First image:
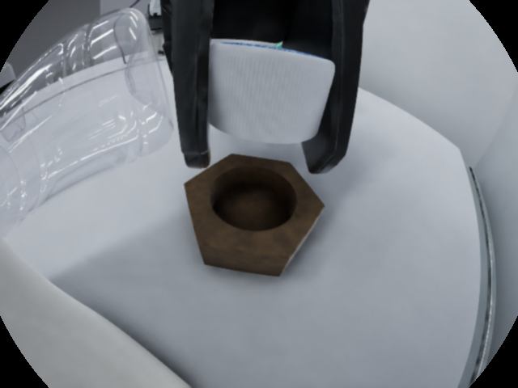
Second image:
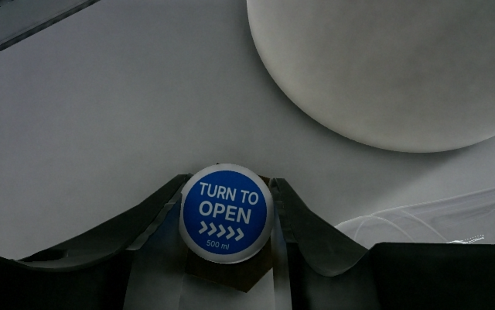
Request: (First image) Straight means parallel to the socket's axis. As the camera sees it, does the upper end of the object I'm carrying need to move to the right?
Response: No

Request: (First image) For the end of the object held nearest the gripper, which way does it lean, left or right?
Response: right
